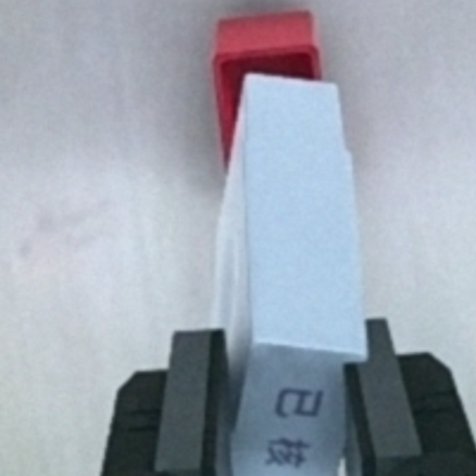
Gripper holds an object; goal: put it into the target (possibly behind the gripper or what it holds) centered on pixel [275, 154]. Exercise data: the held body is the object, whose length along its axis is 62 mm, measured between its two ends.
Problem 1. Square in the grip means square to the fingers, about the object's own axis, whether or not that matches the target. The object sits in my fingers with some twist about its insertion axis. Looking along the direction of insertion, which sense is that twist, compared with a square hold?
Clockwise
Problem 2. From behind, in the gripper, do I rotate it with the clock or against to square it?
against
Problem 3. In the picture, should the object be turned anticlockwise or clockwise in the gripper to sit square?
anticlockwise
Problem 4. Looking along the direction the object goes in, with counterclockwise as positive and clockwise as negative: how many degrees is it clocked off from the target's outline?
-14.8°
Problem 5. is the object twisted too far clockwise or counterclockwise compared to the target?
clockwise
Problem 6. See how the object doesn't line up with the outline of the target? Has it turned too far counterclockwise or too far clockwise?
clockwise
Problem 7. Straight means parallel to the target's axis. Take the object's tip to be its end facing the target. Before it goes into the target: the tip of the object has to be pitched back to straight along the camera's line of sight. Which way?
Away from the lens
